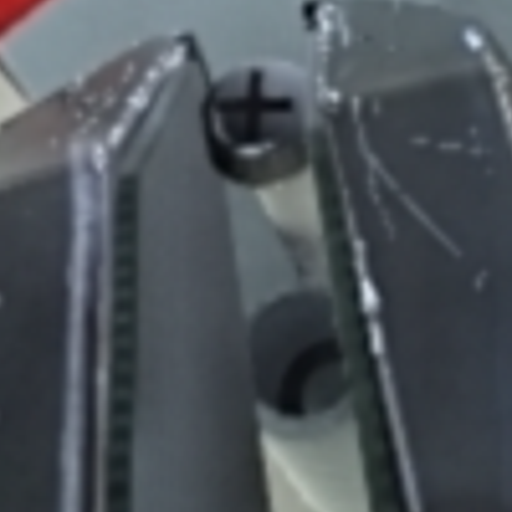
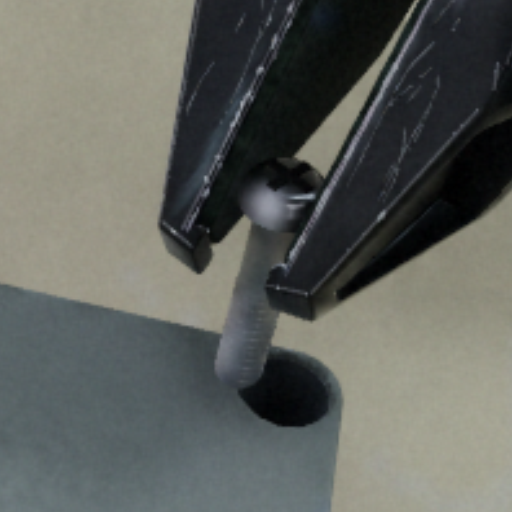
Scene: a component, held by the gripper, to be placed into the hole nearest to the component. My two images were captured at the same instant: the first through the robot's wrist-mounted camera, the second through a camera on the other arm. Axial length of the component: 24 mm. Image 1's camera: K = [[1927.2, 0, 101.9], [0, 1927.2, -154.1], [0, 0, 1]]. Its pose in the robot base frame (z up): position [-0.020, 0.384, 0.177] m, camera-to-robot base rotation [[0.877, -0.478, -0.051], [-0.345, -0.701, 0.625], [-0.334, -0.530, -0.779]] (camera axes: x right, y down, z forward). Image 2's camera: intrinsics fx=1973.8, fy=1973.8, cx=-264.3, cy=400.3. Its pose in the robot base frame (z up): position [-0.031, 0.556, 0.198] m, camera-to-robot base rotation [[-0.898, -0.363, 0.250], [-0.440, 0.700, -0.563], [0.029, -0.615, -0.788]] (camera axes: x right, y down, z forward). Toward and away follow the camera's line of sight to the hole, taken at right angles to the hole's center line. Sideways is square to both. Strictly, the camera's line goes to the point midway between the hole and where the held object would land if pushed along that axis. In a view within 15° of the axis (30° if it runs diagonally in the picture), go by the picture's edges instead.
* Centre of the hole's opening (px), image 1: [300, 350]
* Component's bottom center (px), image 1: [334, 270]
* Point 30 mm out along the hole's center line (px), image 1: [152, 160]
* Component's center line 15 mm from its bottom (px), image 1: [287, 173]
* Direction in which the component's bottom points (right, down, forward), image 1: [0.27, 0.54, 0.79]
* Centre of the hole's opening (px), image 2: [285, 388]
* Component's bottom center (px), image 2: [236, 374]
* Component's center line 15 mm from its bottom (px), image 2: [268, 255]
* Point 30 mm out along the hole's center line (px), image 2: [381, 150]
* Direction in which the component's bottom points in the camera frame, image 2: [0.02, 0.65, 0.76]
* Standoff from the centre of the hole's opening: 2.4 mm
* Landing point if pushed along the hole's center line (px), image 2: [230, 391]
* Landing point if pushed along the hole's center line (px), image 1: [343, 284]
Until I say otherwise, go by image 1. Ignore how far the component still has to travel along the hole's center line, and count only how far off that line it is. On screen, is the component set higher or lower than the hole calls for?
higher
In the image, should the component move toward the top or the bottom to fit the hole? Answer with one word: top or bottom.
bottom
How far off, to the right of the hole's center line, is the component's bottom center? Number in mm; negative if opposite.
+3.1
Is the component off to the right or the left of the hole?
It's off to the right.
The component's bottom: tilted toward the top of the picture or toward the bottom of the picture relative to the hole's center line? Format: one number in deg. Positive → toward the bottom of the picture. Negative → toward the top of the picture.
+0.1
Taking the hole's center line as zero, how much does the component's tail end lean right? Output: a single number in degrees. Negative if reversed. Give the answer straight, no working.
+3.7
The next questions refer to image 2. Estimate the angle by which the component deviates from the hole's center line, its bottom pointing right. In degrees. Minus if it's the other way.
+3.4
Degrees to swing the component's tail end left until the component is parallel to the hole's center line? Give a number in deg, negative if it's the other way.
-3.4
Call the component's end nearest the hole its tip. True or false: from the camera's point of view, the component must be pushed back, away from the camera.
True
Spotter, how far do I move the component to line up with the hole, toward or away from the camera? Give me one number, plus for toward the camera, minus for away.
-2.5 mm
